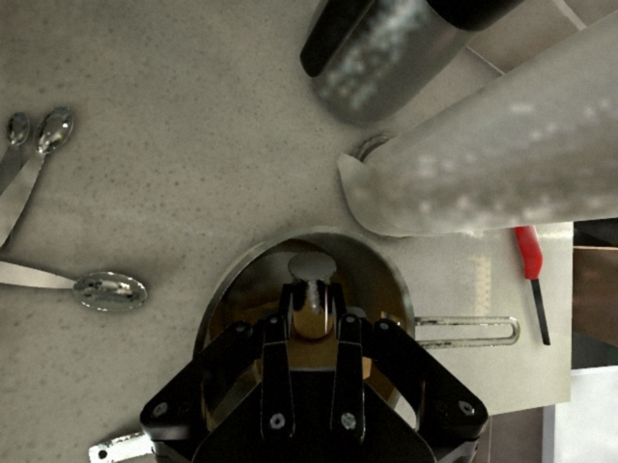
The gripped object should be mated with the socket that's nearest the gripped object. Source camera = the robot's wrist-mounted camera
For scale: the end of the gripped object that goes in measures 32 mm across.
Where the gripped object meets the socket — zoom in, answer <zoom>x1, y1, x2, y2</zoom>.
<zoom>250, 220, 410, 380</zoom>
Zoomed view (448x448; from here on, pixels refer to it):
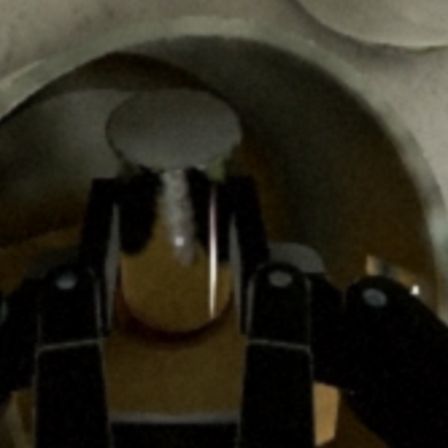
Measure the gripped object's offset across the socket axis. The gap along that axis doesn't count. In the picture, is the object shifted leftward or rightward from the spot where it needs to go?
It's shifted rightward.
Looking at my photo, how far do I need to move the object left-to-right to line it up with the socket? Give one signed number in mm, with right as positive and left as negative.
-2.1 mm
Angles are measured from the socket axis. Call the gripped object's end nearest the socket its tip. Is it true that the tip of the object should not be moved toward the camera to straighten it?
No
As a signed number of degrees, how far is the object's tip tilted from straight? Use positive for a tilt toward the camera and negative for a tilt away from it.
-4.4°
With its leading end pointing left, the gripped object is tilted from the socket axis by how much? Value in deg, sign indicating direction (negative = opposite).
0.2
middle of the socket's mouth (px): (169, 297)
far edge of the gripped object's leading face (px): (175, 246)
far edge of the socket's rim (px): (168, 257)
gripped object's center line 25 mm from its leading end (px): (175, 225)
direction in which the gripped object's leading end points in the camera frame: [0.02, 0.88, 0.47]
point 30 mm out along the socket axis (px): (167, 217)
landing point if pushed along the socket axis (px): (176, 295)
